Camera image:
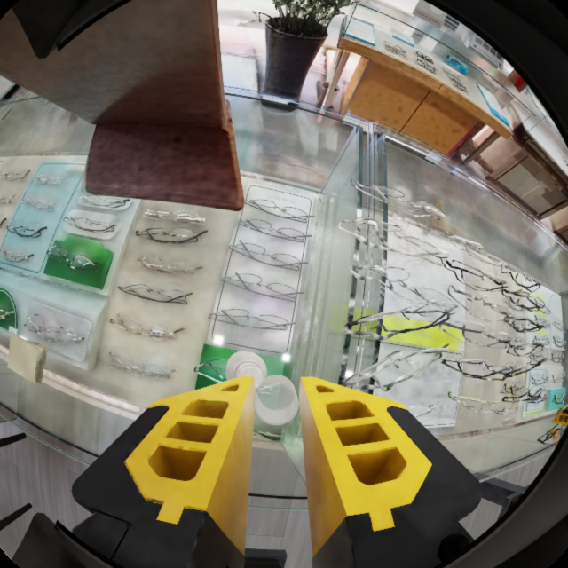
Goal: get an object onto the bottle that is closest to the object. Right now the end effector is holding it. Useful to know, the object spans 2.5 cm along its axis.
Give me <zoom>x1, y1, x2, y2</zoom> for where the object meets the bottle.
<zoom>210, 320, 310, 420</zoom>
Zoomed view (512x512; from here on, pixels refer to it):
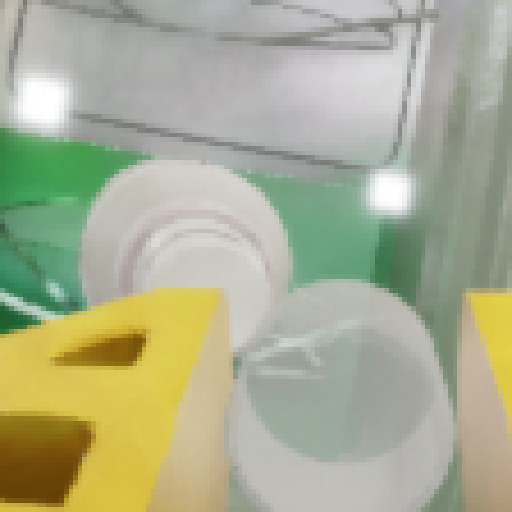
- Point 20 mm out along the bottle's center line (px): (223, 322)

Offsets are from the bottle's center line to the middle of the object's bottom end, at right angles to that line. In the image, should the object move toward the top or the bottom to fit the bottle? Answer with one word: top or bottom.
top
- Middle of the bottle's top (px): (210, 300)
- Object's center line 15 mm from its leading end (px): (340, 407)
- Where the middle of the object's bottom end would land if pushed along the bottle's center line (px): (303, 336)
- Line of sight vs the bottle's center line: 7°
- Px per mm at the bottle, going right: 9.7
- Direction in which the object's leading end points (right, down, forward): [-0.02, 0.22, 0.97]

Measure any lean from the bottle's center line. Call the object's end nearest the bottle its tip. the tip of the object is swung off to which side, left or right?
right

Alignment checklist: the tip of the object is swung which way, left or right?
right

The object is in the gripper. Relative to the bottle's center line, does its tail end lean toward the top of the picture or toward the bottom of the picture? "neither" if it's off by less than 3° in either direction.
neither

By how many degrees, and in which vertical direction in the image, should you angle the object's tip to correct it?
2° down

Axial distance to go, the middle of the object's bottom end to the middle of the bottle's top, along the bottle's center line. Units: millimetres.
Hard to tell when looking along the axis: probably 18 to 34 mm. A side view would settle it.
